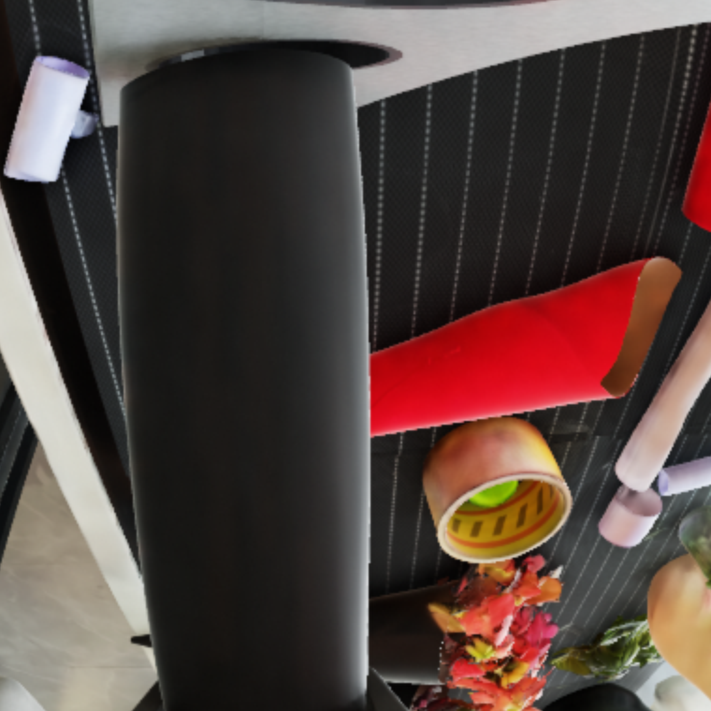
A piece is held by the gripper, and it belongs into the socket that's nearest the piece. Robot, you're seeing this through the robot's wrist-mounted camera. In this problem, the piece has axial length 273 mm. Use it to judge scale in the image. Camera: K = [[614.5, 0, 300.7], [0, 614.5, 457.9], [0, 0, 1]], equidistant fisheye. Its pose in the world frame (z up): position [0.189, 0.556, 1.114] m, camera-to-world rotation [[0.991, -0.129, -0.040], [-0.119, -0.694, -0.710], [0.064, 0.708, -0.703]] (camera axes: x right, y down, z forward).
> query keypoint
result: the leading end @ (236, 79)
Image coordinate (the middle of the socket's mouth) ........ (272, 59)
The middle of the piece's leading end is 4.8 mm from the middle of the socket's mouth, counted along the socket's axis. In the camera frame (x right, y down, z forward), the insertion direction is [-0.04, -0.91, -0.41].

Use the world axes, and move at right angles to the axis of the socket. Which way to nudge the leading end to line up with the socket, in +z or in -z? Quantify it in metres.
0.005 m -z
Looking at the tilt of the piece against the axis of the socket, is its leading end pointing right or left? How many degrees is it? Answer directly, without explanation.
0.8 degrees right
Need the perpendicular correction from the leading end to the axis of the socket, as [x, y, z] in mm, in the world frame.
[7.0, -2.4, -4.5]
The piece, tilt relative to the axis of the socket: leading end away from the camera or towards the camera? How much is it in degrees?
11.8 degrees away
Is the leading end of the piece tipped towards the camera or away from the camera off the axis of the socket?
Away
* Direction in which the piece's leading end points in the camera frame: [-0.04, -0.98, -0.22]
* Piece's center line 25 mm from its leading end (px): (239, 200)
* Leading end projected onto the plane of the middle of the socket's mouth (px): (235, 56)
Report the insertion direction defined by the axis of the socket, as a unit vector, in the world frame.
[0.09, 0.93, -0.36]
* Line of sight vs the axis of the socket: 77.1 degrees
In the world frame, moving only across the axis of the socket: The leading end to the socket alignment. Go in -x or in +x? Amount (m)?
0.007 m +x
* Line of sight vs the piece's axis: 66.9 degrees
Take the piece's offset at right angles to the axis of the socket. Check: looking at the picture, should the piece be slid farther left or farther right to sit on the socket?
Farther right
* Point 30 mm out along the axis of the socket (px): (279, 201)
